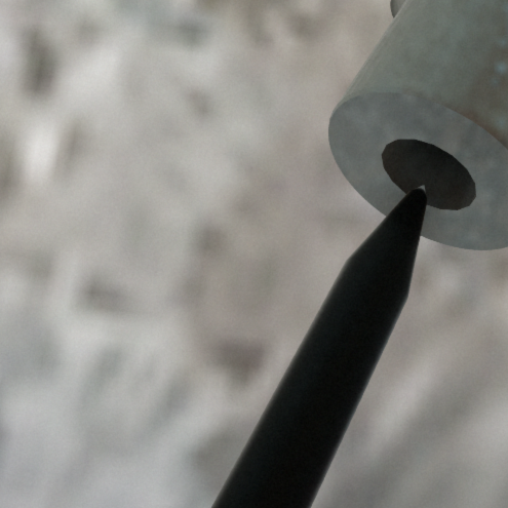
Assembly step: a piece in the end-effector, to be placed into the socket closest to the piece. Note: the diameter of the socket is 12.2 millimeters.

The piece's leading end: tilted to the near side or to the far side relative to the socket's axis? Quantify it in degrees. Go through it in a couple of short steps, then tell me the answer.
If it were straight, the piece would be seen about 57° from end-on
It's seen about 54° from end-on
Its tail end leans 57 - 54 = 3° to the near side, so its leading end points to the far side
Final answer: 3° to the far side

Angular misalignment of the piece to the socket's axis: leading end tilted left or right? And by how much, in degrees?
0°

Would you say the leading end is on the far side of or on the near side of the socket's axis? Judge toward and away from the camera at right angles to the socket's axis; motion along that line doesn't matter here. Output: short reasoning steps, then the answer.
Leading end at (424,184), socket at (427,175)
Gap along the axis ≈ 2.4 mm
Pushed straight in, it lands at (432,169)
Its miss has a component of 7.4 px to the near side
Scale that way ≈ 4.69 px/mm
Offset = 7.4 / 4.69 = 1.6 mm
Final answer: Near side

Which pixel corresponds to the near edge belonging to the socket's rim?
(441,148)

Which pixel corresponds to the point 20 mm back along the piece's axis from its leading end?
(350,330)

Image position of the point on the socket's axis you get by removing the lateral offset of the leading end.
(419,190)
